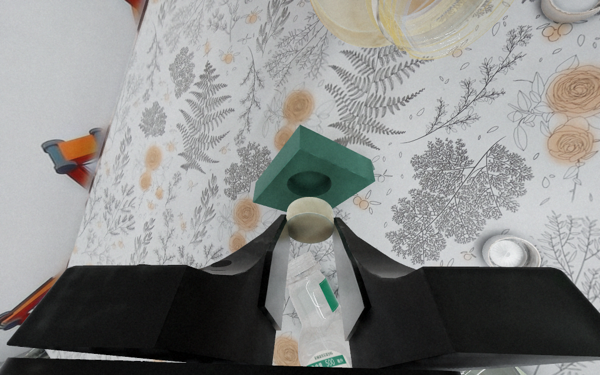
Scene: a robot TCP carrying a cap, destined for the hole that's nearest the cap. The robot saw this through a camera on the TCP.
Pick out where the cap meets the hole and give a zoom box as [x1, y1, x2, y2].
[260, 140, 370, 250]
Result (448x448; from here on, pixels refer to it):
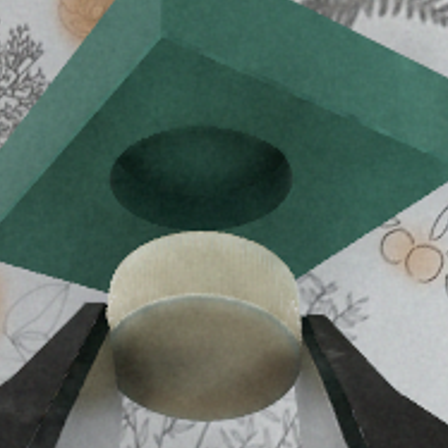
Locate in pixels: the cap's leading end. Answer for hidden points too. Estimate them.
[203, 299]
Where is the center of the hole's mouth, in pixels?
[200, 183]
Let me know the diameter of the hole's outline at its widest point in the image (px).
183 px
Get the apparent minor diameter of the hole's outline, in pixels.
104 px
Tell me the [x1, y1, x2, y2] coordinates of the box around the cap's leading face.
[109, 230, 297, 359]
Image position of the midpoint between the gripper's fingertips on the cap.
[203, 300]
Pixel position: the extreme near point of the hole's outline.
[200, 126]
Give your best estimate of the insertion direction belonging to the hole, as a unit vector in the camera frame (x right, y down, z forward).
[0.02, -0.83, 0.56]
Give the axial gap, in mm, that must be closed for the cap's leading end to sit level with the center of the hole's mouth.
20.1 mm
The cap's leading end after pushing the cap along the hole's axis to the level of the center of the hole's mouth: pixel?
[202, 196]
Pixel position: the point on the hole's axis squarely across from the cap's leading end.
[201, 287]
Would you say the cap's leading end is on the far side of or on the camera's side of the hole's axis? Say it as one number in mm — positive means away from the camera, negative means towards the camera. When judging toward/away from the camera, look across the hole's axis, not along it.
4.2
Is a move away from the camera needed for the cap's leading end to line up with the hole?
no
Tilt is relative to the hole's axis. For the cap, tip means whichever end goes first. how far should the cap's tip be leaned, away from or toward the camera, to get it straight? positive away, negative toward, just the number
-16°
